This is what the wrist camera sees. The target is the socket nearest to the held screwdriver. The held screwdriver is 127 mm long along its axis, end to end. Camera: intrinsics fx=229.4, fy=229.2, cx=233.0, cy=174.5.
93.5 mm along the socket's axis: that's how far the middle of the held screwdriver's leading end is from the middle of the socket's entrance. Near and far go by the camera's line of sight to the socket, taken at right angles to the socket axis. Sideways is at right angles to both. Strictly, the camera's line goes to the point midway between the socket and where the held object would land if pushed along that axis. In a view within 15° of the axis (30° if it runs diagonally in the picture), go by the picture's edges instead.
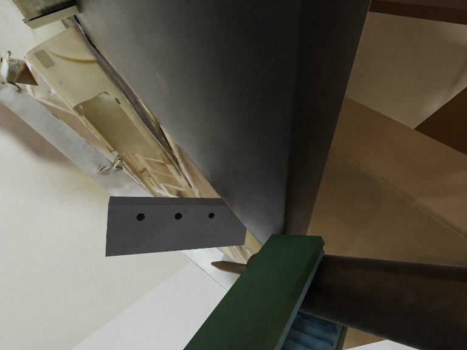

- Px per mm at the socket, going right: 1.1

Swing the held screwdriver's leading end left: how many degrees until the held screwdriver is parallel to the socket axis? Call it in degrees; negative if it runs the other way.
-24

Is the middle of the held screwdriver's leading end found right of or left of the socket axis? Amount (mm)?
Right, 3.5 mm

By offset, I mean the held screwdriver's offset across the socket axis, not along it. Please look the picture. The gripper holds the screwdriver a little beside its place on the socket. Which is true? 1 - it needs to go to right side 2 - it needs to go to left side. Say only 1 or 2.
2

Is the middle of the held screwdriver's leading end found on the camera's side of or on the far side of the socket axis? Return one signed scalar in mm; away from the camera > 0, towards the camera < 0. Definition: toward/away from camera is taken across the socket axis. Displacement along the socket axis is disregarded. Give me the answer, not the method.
-2.4

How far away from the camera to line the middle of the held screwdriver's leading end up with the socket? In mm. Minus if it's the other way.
+2.4
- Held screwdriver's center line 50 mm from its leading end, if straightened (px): [251, 326]
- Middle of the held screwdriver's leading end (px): [212, 263]

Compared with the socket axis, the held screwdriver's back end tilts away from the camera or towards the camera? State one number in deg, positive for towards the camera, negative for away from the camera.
+12
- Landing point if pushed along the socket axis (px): [180, 212]
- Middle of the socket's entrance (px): [178, 216]
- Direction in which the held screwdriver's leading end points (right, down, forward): [-0.64, 0.18, 0.75]
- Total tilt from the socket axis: 27°
